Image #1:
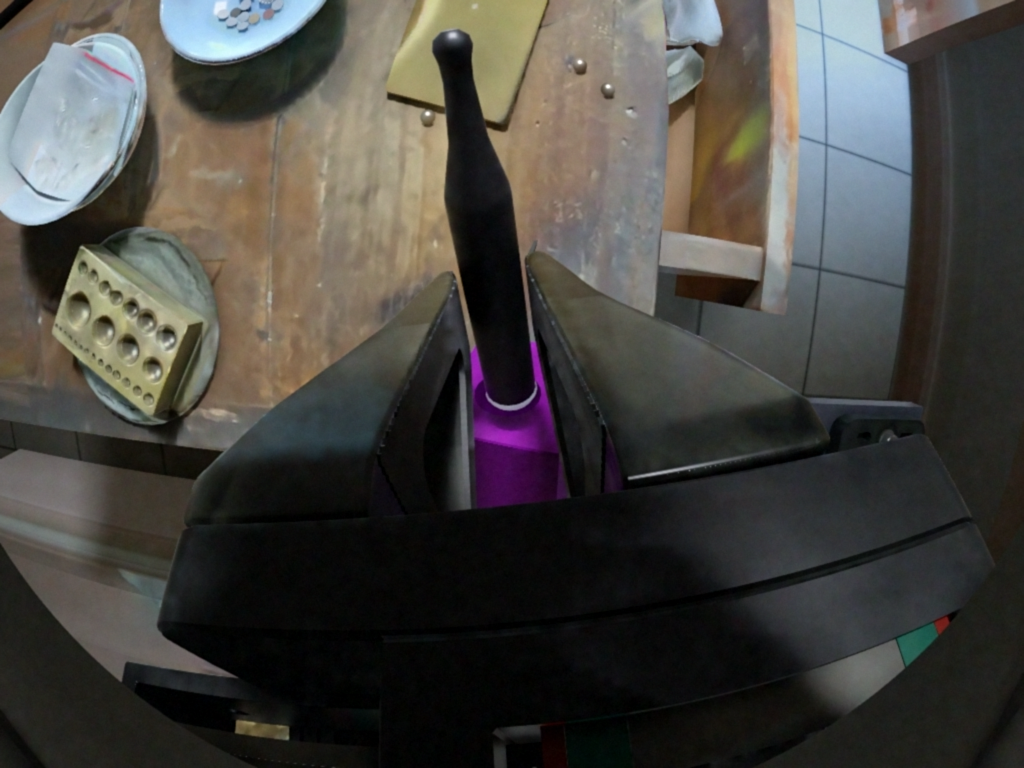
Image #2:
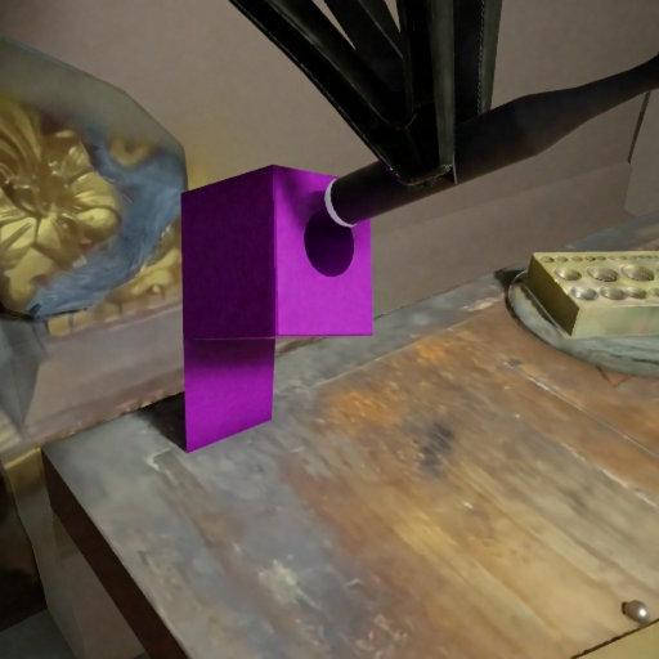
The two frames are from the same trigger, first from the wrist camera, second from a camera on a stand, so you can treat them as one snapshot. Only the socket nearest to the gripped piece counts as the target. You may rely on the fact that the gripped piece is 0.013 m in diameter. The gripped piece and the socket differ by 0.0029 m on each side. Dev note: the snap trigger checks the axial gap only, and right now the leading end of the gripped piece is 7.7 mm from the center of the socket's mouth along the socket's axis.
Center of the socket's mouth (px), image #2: [329, 242]
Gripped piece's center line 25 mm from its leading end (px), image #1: [499, 323]
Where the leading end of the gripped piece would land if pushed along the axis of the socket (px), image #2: [318, 209]
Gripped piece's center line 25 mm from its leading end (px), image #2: [411, 174]
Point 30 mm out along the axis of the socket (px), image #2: [412, 228]
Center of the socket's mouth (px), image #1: [507, 392]
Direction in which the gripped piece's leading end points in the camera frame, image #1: [0.11, 0.66, 0.74]
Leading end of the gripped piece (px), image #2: [337, 205]
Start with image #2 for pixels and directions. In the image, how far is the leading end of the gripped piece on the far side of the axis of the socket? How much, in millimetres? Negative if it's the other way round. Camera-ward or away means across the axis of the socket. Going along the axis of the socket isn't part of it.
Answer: -1.9
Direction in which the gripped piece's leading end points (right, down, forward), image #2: [-0.70, 0.18, 0.69]
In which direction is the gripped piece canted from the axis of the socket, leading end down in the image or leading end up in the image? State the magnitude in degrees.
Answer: 7.6 deg down
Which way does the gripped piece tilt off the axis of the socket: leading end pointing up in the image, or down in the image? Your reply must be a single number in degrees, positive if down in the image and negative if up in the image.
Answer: +7.6
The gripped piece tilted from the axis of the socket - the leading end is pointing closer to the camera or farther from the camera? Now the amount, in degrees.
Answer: 4.7 deg closer
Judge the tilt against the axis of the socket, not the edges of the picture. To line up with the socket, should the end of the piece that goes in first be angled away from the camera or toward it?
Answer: away
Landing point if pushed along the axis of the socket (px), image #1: [512, 416]
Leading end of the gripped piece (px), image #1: [512, 395]
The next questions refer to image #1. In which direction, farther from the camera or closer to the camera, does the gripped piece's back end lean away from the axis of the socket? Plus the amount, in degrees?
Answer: 7.3 deg closer
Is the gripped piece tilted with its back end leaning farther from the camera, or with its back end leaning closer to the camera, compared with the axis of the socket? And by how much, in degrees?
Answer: 7.3 deg closer
